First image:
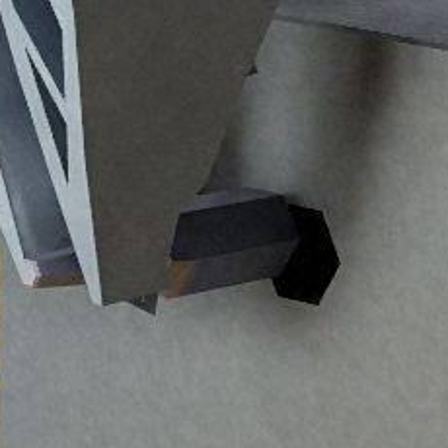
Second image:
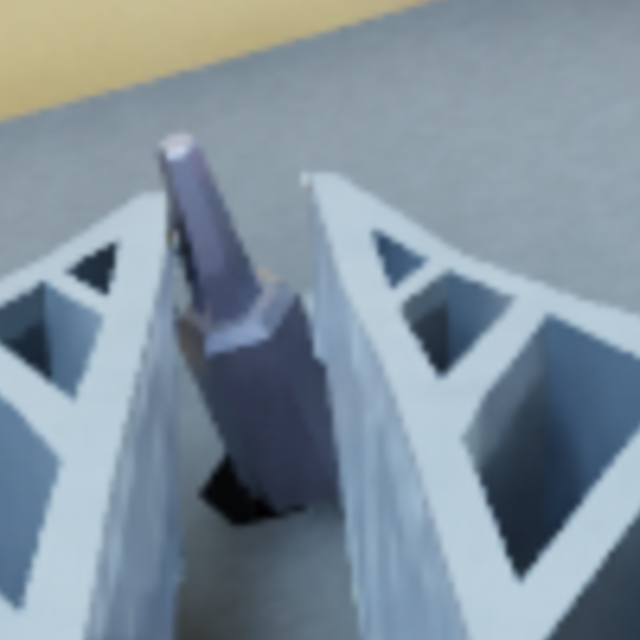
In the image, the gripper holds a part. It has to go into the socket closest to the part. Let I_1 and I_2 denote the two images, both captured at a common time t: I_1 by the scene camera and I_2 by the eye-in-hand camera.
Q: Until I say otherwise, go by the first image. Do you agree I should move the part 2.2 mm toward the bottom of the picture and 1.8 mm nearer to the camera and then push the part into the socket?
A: Yes. It's already straight, so go ahead.
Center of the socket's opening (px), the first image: (299, 253)
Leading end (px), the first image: (270, 229)
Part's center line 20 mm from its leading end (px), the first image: (79, 266)
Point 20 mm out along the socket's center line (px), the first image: (104, 294)
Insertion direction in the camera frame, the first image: [0.55, -0.11, 0.83]
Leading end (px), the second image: (305, 476)
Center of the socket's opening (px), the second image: (266, 478)
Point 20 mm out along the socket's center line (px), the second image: (162, 211)
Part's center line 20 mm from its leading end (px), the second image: (192, 211)
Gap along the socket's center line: 0.7 mm
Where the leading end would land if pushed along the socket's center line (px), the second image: (308, 484)
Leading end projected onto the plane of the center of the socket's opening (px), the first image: (276, 228)
